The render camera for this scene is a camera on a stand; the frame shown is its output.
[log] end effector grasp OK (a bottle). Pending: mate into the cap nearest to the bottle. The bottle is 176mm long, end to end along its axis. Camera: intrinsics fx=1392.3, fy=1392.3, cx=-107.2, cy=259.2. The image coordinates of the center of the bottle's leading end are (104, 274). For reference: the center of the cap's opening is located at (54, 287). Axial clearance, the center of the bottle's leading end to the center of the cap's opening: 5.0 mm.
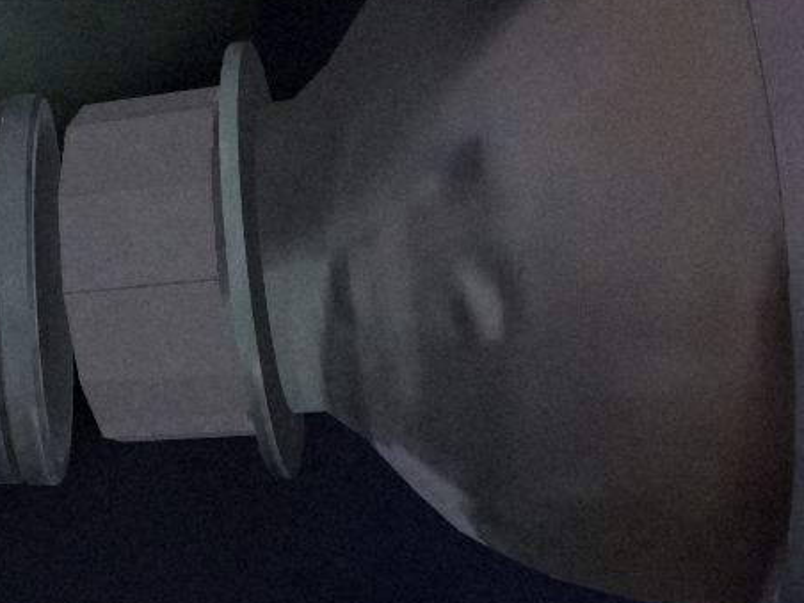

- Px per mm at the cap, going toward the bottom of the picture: 10.0
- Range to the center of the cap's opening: 14.0 cm
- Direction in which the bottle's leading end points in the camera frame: [-0.93, 0.10, 0.36]
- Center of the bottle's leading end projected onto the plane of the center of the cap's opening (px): (52, 276)
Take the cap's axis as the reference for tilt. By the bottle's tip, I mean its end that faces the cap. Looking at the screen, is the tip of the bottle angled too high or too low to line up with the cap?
Too low
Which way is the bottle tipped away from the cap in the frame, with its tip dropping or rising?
dropping
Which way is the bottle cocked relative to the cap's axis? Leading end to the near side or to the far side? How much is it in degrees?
9° to the far side
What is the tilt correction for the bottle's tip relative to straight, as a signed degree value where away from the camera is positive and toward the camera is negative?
-9°
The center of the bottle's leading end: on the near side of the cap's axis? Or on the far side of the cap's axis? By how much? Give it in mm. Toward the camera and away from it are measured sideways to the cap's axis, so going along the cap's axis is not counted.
2 mm to the near side
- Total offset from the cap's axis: 2 mm
